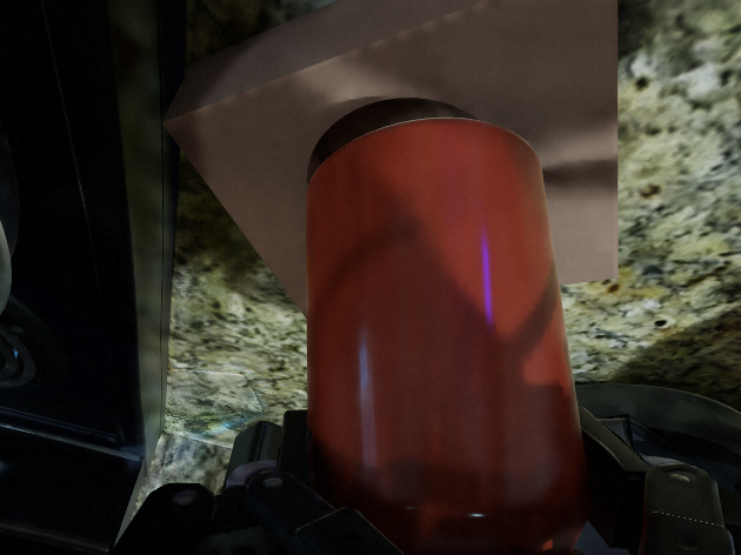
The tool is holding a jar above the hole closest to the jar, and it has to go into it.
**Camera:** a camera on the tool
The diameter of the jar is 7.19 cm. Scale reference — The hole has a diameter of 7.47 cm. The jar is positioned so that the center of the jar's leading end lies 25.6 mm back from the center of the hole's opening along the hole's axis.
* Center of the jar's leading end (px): (417, 186)
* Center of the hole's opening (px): (403, 187)
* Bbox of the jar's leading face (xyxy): [310, 113, 532, 235]
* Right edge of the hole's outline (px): (505, 192)
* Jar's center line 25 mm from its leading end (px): (422, 257)
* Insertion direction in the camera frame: [0.18, -0.83, 0.53]
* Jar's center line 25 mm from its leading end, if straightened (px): (412, 243)
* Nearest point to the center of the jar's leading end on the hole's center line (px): (397, 236)
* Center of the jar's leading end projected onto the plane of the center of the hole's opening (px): (421, 136)

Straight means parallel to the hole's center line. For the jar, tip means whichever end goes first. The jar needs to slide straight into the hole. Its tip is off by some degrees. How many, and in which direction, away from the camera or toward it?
18 degrees, toward the camera.

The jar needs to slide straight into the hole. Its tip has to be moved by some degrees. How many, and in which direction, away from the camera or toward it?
18 degrees, away from the camera.

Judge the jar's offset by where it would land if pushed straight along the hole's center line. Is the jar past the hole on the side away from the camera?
No

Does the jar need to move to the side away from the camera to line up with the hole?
Yes

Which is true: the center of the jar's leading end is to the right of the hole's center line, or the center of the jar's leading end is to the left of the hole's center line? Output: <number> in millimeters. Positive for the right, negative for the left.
4.9

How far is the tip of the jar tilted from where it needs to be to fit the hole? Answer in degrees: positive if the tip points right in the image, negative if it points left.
-8°
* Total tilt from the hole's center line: 19°
